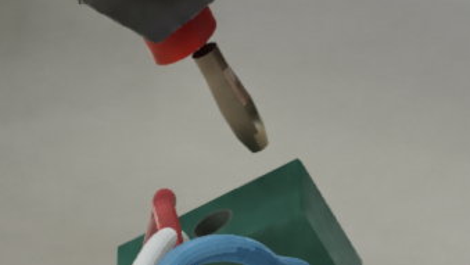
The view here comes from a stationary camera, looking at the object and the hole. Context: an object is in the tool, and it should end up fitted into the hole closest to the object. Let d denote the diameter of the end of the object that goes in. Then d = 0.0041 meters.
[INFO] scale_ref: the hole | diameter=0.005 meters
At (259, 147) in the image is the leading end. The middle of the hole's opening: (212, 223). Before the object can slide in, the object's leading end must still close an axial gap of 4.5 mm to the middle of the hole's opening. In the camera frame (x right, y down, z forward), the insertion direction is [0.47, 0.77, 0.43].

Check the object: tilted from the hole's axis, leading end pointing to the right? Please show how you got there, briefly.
Leading end at (259, 147)
10 mm back along its center line: (223, 80)
If it were straight, that would be at (220, 82)
The difference has a component of 4.1 px to the right
At about 8.3 px/mm, that's 4.1 / 8.3 = 0.5 mm
Its tail end leans asin(0.5 / 10) = 3° that way, so its leading end points to the left
So: no
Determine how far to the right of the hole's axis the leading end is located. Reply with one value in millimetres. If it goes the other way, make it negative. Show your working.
Leading end at (259, 147), hole at (212, 223)
Gap along the axis ≈ 4.5 mm
Pushed straight in, it lands at (277, 176)
Its miss has a component of 80.3 px to the right
Scale that way ≈ 8.21 px/mm
Offset = 80.3 / 8.21 = 9.8 mm
So: 9.8
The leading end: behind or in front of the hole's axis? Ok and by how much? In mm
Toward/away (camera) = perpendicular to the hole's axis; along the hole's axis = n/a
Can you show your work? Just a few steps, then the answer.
Leading end at (259, 147), hole at (212, 223)
Gap along the axis ≈ 4.5 mm
Pushed straight in, it lands at (277, 176)
Its miss has a component of 5.8 px away from the viewer
Scale that way ≈ 3.39 px/mm
Offset = 5.8 / 3.39 = 1.7 mm
So: behind, 1.7 mm
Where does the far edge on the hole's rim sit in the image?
(207, 216)
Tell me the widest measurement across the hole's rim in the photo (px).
42 px
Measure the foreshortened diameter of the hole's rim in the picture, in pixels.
17 px
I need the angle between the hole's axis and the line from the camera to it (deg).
66°
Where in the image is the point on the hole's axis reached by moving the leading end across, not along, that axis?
(194, 194)
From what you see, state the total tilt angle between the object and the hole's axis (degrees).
3°
